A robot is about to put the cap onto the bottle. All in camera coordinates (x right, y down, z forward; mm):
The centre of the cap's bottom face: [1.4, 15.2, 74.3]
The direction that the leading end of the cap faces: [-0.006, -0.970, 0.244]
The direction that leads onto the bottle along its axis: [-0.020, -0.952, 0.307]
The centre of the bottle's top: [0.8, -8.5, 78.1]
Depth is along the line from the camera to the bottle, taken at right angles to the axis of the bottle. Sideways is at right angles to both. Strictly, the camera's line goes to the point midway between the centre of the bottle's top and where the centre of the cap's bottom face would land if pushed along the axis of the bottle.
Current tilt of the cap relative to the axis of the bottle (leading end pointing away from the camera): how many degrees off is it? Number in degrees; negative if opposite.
-3.7
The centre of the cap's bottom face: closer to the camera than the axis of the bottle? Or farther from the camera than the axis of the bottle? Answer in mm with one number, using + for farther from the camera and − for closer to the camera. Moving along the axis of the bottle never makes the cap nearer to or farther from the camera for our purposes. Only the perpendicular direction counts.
3.7
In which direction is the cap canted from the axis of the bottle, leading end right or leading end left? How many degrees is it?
0.9 degrees right
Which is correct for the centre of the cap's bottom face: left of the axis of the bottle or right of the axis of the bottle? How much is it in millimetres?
0.1 mm right
